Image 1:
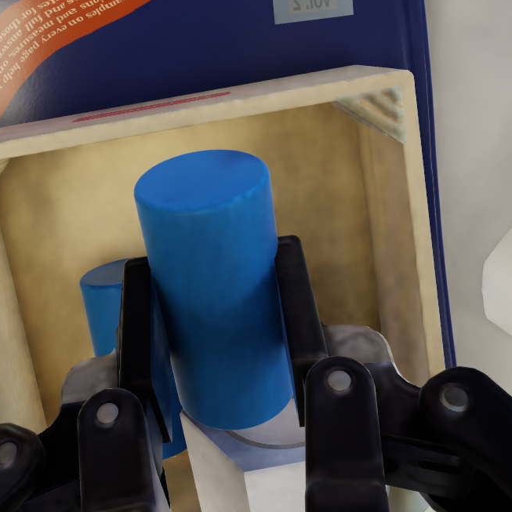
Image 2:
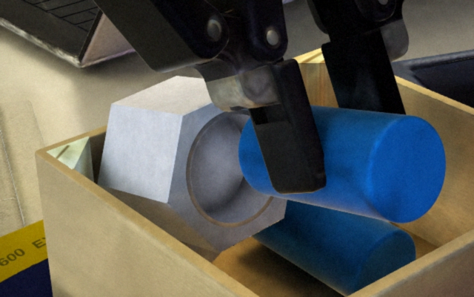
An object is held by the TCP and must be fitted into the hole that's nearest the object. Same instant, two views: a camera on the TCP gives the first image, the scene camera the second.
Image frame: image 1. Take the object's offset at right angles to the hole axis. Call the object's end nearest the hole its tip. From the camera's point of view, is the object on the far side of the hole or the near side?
The near side
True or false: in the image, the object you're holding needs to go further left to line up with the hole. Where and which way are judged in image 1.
False
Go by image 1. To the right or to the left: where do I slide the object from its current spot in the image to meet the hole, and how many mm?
To the right, 11.1 mm
